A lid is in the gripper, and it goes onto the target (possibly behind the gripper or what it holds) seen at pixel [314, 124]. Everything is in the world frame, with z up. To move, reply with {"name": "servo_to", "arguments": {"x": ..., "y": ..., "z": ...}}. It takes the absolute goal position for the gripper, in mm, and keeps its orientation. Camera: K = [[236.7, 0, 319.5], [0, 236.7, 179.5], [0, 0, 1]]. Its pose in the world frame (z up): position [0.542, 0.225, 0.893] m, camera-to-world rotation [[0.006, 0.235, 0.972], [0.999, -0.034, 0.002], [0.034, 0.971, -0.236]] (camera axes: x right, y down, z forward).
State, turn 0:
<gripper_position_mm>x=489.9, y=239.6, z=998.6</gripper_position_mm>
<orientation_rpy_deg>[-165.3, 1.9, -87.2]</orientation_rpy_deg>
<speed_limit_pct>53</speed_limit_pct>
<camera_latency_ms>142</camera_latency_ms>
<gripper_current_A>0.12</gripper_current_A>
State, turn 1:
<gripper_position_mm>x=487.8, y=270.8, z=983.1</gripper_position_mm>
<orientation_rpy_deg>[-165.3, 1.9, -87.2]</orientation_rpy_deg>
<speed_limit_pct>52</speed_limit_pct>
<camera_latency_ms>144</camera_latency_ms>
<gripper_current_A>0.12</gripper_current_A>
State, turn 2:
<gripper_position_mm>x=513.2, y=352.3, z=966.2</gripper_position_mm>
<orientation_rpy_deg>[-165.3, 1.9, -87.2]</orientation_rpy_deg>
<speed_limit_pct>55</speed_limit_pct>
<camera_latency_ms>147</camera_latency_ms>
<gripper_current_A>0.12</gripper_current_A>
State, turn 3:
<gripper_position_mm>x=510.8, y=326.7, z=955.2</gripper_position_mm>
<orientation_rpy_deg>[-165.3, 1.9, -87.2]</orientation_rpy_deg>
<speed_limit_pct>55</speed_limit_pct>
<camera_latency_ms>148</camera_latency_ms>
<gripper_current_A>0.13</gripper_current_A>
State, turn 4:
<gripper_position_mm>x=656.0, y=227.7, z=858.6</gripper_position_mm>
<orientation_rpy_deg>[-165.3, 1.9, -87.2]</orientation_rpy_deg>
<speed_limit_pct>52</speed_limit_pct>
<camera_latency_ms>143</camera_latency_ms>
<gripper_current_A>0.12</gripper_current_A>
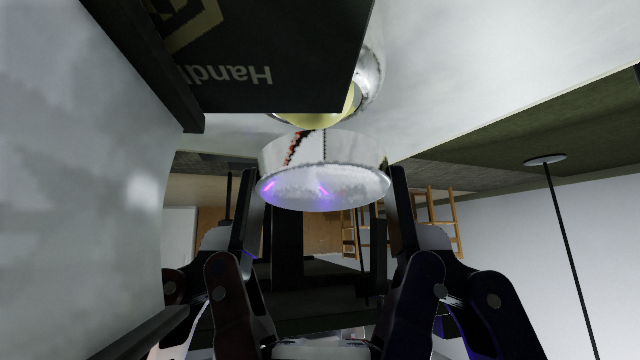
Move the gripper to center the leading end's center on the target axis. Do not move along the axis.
{"name": "servo_to", "arguments": {"x": 652.4, "y": 224.4, "z": 858.6}}
